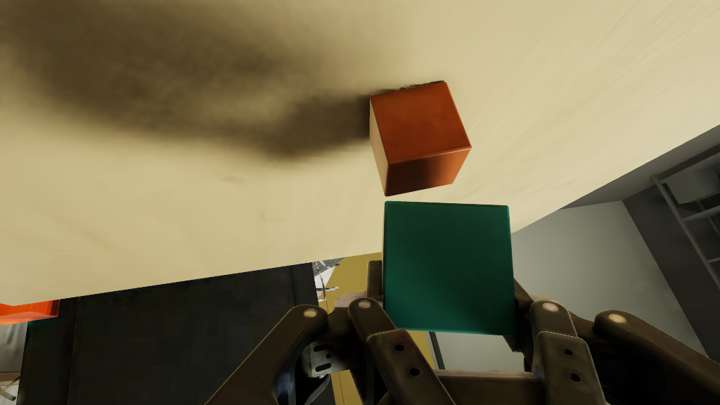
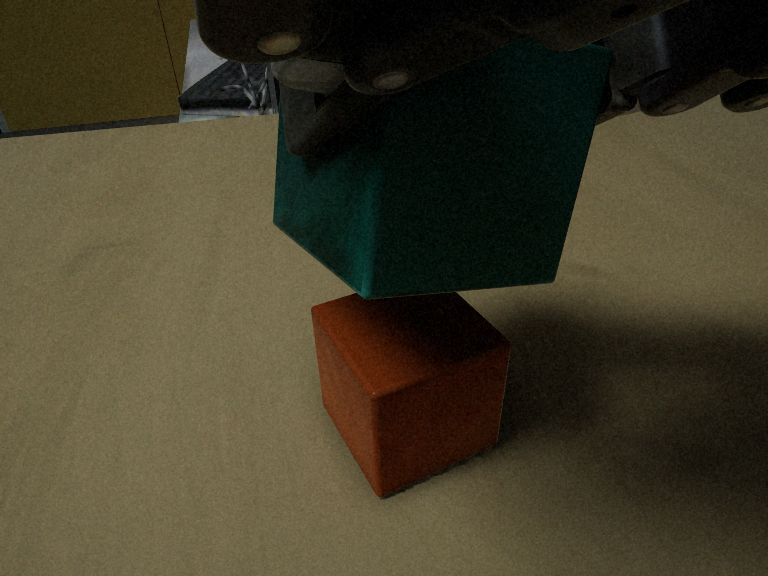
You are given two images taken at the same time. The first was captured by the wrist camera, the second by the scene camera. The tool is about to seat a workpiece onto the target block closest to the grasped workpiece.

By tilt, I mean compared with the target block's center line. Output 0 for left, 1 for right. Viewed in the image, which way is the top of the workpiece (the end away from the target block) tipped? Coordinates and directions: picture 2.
1
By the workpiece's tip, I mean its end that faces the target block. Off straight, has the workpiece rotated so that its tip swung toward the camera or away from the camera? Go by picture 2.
Toward the camera
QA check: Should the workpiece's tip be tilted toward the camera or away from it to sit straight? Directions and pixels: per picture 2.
The tip should be tilted 14° away from the camera.
